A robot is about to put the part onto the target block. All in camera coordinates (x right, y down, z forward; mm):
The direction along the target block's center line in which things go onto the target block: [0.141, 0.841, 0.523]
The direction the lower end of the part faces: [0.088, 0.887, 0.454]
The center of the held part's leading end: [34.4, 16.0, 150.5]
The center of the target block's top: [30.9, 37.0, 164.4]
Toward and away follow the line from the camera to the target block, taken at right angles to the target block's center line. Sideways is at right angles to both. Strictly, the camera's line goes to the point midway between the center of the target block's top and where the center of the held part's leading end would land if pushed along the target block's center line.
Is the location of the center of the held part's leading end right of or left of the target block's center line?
Right
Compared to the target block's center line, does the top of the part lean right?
Yes
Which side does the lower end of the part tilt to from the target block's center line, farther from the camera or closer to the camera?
Closer
